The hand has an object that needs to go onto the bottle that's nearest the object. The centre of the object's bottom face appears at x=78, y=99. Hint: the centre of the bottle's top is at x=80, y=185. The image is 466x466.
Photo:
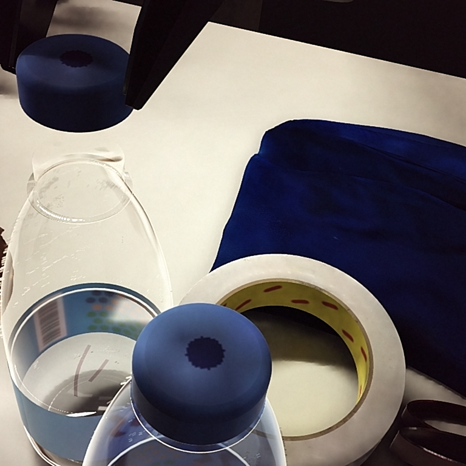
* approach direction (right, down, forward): [-0.12, 0.71, 0.70]
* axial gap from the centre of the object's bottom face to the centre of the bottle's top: 30.2 mm
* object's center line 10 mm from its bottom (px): x=77, y=68

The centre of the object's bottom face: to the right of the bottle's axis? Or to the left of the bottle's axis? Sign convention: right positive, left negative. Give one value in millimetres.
1.0

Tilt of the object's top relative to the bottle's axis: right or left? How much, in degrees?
1° right

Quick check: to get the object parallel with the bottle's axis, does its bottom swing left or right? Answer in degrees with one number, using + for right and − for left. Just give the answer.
1

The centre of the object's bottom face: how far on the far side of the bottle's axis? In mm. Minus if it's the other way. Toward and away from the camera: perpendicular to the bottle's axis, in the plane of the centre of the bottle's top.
1.5

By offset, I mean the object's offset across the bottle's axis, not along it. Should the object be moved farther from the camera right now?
No

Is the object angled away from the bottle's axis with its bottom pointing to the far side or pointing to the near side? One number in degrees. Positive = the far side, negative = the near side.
1
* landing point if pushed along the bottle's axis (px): x=83, y=181
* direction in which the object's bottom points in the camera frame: [-0.13, 0.70, 0.70]
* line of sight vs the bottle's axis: 49°
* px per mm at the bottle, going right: 3.3
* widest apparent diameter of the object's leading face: 116 px
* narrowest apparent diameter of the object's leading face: 64 px
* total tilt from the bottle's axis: 1°
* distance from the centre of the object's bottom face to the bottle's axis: 1.8 mm
